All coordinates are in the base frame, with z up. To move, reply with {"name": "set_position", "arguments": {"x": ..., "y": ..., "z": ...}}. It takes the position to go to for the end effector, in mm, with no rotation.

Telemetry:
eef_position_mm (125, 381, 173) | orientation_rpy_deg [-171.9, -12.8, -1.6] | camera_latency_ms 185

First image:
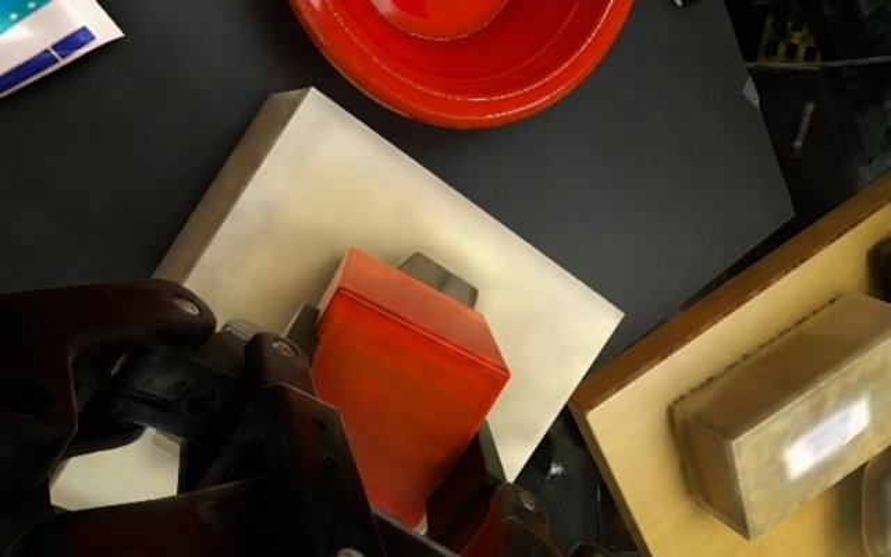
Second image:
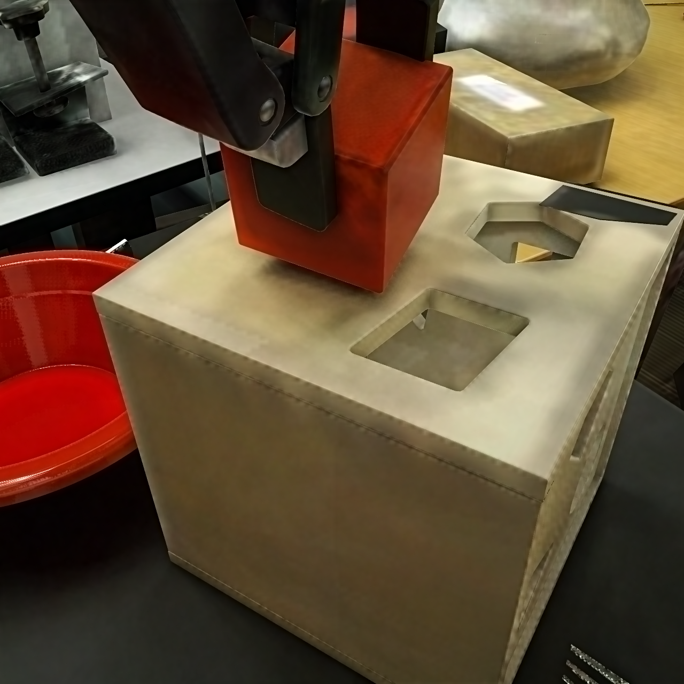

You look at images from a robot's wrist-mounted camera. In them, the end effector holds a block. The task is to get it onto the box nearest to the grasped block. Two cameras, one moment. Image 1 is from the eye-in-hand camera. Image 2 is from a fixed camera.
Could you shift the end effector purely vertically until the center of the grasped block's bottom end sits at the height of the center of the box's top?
{"name": "set_position", "arguments": {"x": 125, "y": 381, "z": 162}}

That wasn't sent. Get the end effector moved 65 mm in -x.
{"name": "set_position", "arguments": {"x": 60, "y": 381, "z": 173}}
